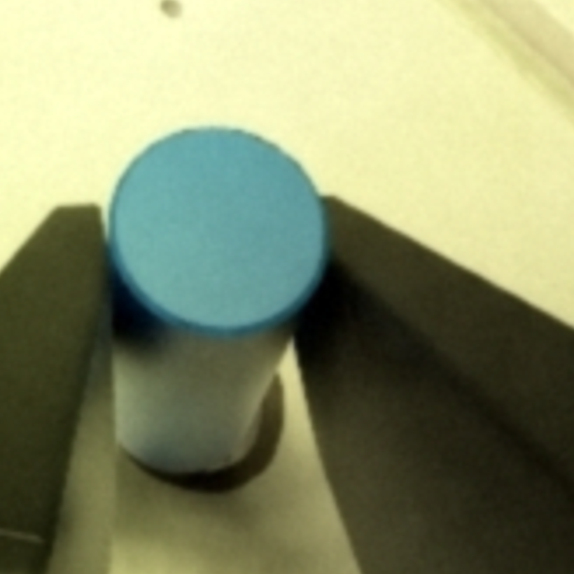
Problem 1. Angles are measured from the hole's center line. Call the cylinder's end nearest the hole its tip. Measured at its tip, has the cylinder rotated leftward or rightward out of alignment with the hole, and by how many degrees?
Rightward, 18.3°
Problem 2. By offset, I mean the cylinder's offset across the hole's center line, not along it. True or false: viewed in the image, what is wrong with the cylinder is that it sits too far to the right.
False
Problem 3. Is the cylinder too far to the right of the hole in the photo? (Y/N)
N
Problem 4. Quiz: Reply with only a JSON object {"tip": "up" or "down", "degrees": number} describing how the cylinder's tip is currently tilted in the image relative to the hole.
{"tip": "up", "degrees": 5.8}
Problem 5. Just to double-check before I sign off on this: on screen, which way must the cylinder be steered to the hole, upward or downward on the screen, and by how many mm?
Upward, 2.0 mm
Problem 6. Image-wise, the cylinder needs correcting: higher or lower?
Higher
